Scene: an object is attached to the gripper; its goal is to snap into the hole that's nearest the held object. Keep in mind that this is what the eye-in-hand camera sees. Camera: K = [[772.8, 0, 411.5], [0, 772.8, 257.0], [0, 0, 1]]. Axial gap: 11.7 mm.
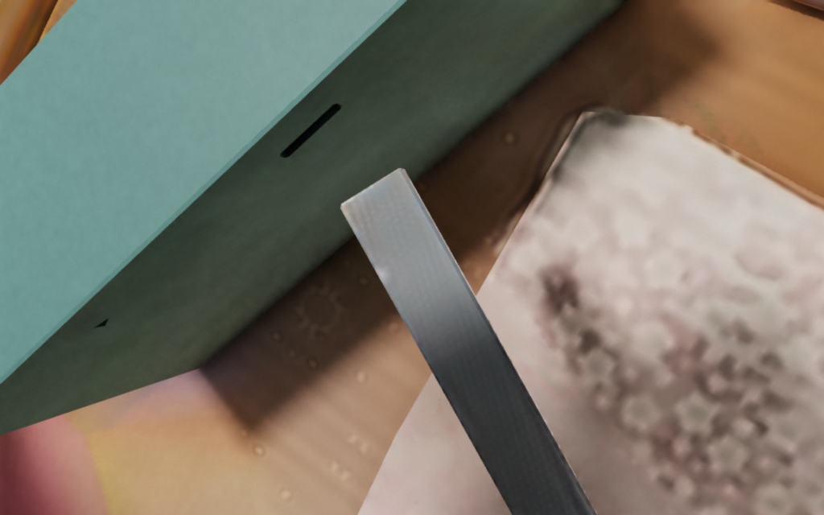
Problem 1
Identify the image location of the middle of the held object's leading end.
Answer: (370, 185)
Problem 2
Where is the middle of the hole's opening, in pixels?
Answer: (310, 131)
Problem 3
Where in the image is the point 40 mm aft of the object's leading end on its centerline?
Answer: (526, 461)
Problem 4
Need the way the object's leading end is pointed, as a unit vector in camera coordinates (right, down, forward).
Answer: [-0.49, -0.87, 0.00]
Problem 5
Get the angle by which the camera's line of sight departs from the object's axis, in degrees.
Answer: 84°
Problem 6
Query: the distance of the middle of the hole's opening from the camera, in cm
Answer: 10.5 cm
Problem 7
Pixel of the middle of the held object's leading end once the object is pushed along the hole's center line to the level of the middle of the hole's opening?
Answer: (316, 115)
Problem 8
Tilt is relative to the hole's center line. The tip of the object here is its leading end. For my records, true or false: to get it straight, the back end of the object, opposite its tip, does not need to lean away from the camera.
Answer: True
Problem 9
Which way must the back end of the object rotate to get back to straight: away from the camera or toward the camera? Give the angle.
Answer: Toward the camera, 8°
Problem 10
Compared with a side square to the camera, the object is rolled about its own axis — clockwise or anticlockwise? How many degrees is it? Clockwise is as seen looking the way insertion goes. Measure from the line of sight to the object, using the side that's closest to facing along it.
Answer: anticlockwise, 15°
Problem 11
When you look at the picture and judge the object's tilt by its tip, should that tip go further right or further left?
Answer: The tip should go further left.
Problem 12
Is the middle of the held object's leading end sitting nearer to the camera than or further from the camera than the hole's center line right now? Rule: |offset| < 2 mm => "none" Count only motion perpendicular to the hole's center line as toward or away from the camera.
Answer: nearer
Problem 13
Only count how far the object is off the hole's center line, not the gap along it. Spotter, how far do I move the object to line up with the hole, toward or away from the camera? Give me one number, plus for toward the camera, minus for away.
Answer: -3.4 mm
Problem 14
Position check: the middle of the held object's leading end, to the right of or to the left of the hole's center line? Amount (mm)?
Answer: right, 1.9 mm
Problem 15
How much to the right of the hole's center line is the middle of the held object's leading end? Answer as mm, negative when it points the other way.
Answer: 1.9
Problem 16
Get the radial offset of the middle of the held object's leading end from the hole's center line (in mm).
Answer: 3.9 mm
